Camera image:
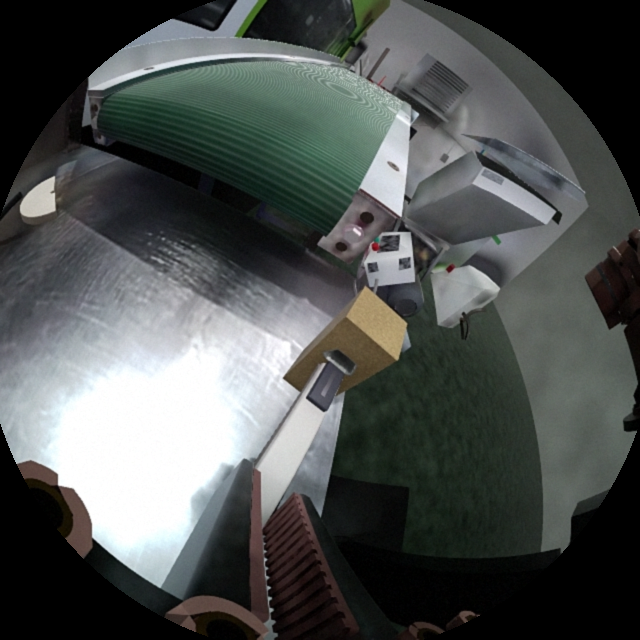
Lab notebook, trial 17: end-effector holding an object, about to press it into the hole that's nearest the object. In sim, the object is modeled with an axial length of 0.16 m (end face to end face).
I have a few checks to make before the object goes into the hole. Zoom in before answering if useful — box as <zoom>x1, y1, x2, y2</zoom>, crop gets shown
<zoom>250, 350, 390, 490</zoom>
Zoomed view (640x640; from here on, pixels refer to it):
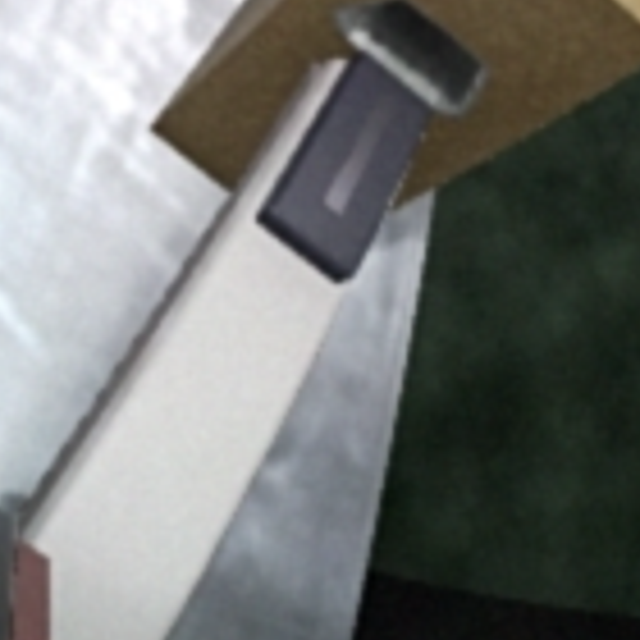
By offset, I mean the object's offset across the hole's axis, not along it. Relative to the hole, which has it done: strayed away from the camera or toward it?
away
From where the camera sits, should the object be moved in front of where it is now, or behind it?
in front
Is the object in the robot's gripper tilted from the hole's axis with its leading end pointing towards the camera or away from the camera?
away
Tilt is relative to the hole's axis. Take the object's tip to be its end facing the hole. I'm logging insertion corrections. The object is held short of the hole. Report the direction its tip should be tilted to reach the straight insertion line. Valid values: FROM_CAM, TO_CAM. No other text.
TO_CAM
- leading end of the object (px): [378, 91]
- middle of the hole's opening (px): [415, 52]
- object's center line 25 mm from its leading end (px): [298, 237]
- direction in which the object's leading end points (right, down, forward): [0.37, -0.46, 0.80]
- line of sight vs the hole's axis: 50°
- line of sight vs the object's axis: 45°
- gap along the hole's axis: 4.0 mm
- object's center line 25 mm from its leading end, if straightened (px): [287, 248]
